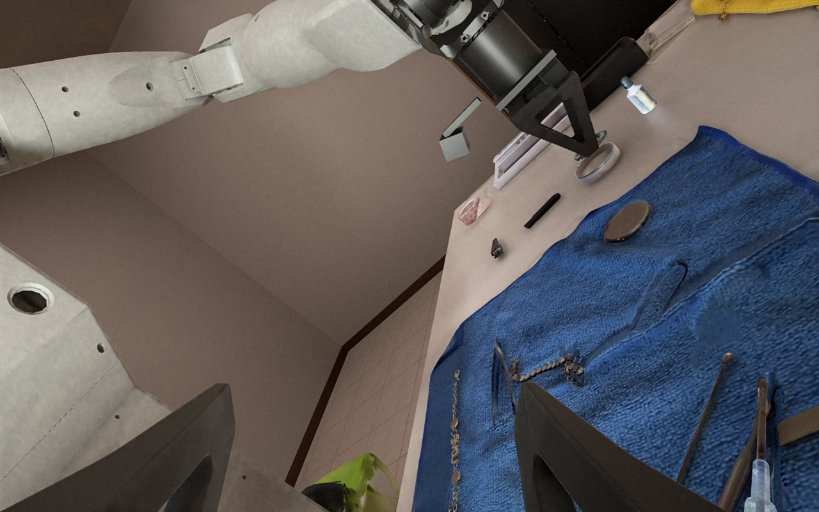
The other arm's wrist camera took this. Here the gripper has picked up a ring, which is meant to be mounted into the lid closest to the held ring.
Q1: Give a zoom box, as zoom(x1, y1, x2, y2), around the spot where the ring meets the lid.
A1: zoom(550, 110, 650, 210)
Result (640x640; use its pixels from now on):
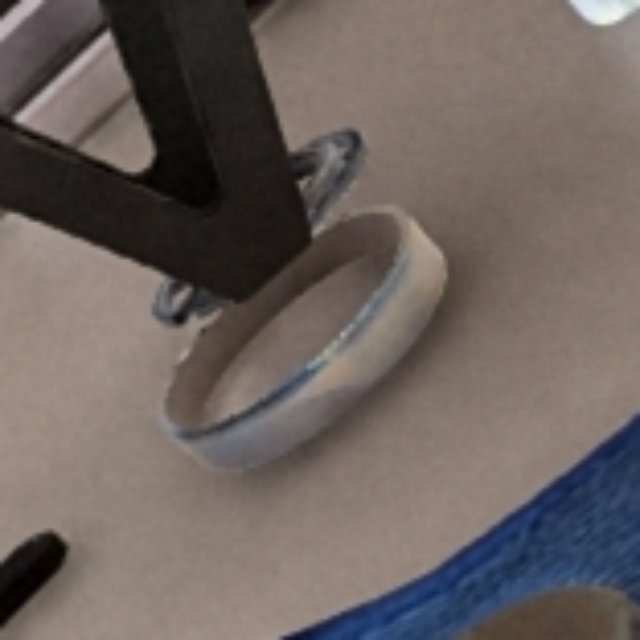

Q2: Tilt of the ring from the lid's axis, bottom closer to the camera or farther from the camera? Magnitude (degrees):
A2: 3° closer

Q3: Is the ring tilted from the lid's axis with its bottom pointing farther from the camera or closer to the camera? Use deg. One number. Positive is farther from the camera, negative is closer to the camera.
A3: -3

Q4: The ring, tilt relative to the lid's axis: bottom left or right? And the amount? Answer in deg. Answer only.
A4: 1° right

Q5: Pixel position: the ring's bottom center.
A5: (263, 236)

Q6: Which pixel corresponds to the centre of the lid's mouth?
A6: (279, 320)

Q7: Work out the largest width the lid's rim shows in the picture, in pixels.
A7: 305

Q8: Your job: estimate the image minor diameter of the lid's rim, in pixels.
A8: 99

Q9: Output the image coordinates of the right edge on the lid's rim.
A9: (395, 216)

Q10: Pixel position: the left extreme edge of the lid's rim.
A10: (168, 421)

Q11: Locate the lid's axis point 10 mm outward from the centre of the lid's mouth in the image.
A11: (237, 277)

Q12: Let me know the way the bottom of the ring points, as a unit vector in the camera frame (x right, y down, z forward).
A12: [0.75, 0.64, 0.17]

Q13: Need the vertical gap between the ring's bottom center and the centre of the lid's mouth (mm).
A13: 12.3

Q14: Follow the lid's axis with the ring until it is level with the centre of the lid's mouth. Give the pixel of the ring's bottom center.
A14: (316, 289)

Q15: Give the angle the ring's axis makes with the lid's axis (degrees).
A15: 3
